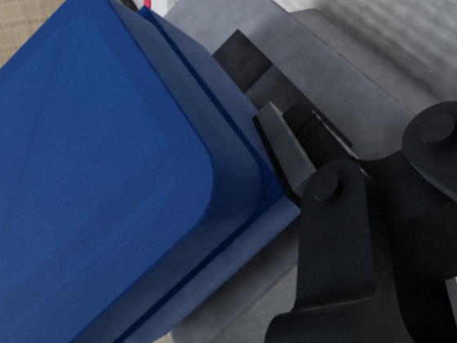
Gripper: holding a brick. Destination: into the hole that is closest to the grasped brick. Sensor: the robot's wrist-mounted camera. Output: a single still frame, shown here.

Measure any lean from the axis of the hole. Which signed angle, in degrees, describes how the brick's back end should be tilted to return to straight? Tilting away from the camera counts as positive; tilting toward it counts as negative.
+10°
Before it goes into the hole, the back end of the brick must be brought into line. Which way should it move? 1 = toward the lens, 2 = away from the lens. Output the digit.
2
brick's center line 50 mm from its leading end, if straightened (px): [62, 131]
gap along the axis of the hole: 7.8 mm
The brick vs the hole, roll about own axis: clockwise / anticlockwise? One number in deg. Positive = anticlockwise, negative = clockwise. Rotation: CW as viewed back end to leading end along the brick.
-1
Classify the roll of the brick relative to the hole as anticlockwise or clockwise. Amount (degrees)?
clockwise, 1°
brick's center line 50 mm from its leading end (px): [73, 163]
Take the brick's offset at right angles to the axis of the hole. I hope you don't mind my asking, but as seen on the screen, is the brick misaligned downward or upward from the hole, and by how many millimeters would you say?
Downward, 14.1 mm
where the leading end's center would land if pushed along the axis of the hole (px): [200, 177]
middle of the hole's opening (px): [221, 140]
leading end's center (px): [187, 172]
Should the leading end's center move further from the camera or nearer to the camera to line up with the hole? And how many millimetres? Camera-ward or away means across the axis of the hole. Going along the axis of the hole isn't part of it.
nearer, 2.9 mm
